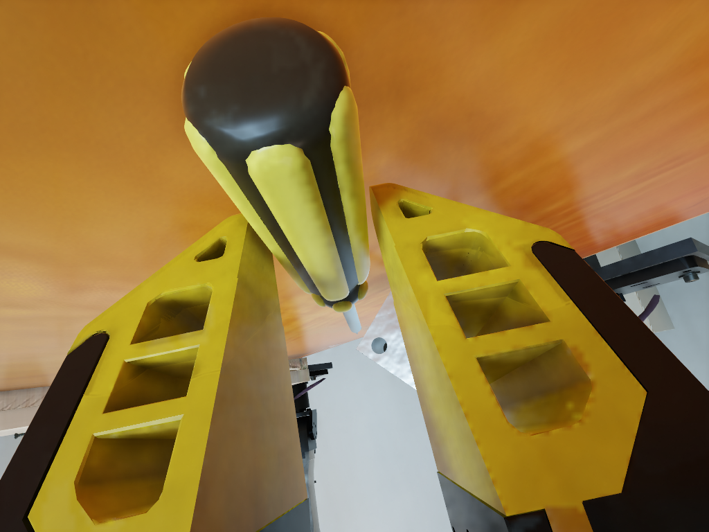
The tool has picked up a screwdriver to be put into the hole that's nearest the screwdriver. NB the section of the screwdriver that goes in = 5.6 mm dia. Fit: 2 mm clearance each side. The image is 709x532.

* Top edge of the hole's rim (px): (379, 337)
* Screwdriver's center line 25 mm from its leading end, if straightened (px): (341, 327)
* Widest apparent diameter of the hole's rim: 17 px
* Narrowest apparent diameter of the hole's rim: 16 px

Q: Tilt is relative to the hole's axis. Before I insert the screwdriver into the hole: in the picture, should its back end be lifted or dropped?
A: Dropped

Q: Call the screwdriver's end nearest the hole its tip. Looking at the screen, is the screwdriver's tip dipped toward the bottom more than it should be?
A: Yes

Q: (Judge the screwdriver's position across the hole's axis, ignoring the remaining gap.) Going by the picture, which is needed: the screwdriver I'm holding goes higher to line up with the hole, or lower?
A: lower

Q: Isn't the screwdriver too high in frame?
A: Yes
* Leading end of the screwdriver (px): (357, 332)
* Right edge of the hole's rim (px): (387, 345)
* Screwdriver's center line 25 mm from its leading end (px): (353, 322)
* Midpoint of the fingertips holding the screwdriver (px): (315, 211)
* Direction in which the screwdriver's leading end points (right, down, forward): [0.08, 0.34, 0.94]
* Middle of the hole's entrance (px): (379, 345)
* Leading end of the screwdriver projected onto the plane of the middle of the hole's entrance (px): (371, 336)

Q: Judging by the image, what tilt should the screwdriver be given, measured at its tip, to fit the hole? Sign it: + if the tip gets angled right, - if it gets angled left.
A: 13°

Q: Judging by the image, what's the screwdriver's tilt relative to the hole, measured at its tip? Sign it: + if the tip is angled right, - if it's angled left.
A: -13°
